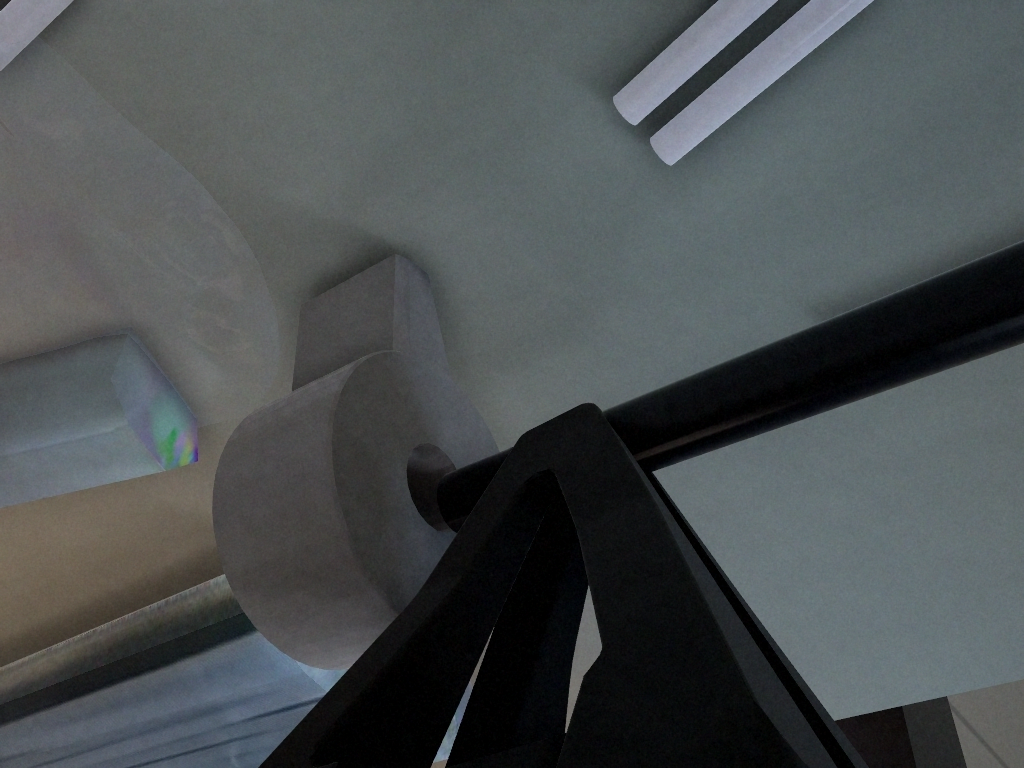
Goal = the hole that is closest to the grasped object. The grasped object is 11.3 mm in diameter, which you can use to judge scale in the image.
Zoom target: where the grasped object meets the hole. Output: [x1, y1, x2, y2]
[350, 380, 560, 590]
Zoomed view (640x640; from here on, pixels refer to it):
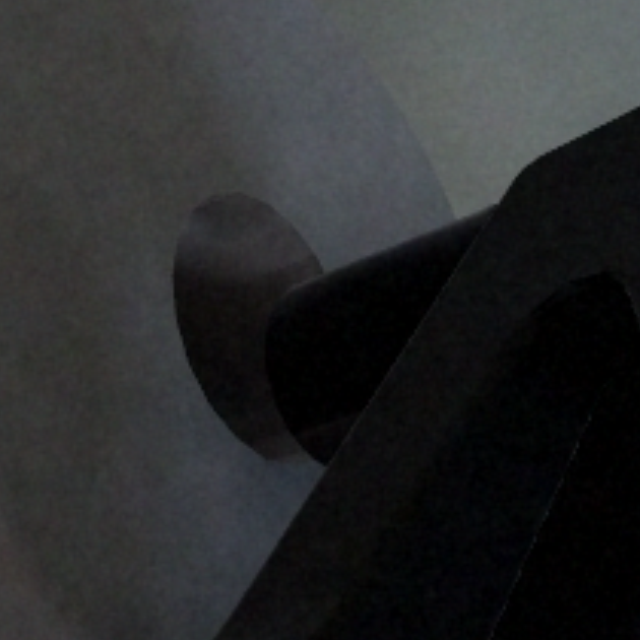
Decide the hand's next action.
Swing the grasped object's tail end 4 degrees further from the camera, pivoting on its leading end. Move the grasped object 4.1 mm toward the top of the picture. Then guide it straight in.
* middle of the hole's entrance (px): (265, 326)
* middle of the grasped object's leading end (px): (332, 377)
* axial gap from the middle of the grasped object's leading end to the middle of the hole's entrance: 3.0 mm
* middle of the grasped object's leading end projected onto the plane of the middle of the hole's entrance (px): (291, 392)
